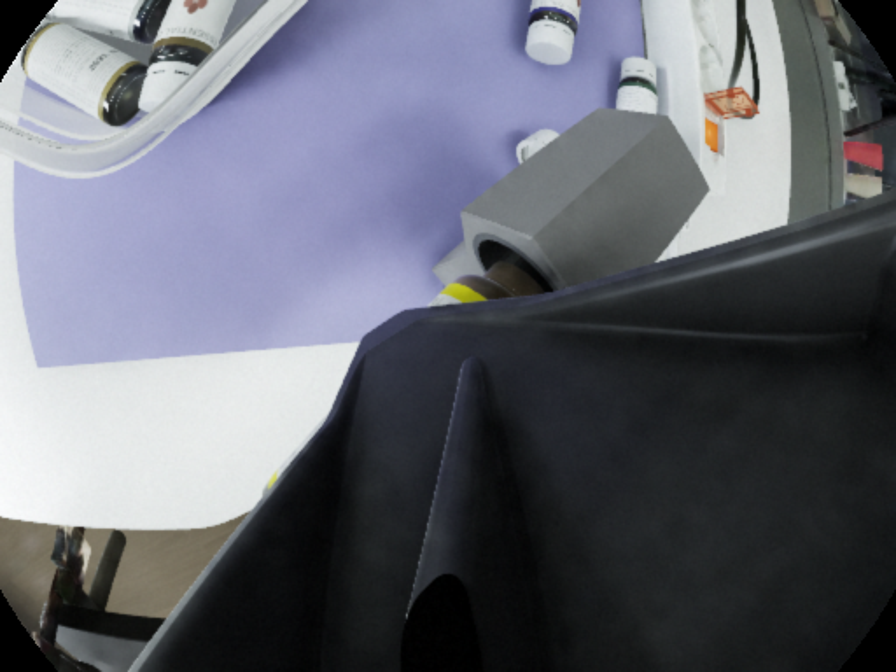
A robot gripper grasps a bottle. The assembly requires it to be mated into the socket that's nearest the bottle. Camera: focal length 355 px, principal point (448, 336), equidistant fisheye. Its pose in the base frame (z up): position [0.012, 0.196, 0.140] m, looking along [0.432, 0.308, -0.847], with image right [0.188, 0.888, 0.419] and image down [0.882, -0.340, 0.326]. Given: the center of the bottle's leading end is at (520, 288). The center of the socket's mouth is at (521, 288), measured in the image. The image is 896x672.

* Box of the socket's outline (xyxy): [478, 240, 567, 332]
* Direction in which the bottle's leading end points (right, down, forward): [0.67, -0.72, 0.17]
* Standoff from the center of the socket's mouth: 2.4 mm
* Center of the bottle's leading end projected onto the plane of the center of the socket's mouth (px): (528, 281)
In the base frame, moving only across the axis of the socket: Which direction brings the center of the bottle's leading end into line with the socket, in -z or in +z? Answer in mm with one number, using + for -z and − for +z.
5.4
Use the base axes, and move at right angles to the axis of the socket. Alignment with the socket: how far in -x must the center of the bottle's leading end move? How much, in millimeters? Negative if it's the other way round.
-3.2
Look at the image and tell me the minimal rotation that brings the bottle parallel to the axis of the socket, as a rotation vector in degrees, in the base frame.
[5, 2, -1]
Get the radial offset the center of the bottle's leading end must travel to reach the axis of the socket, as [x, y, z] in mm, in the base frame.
[3.2, 1.5, -5.4]
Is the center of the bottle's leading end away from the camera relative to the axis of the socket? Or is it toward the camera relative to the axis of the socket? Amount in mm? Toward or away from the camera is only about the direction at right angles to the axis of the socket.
Toward, 6.4 mm
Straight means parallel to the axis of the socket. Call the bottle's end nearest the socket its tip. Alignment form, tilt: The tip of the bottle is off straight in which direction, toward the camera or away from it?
The tip is off straight by 4° away from the camera.
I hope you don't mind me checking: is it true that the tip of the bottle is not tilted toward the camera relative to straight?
Yes
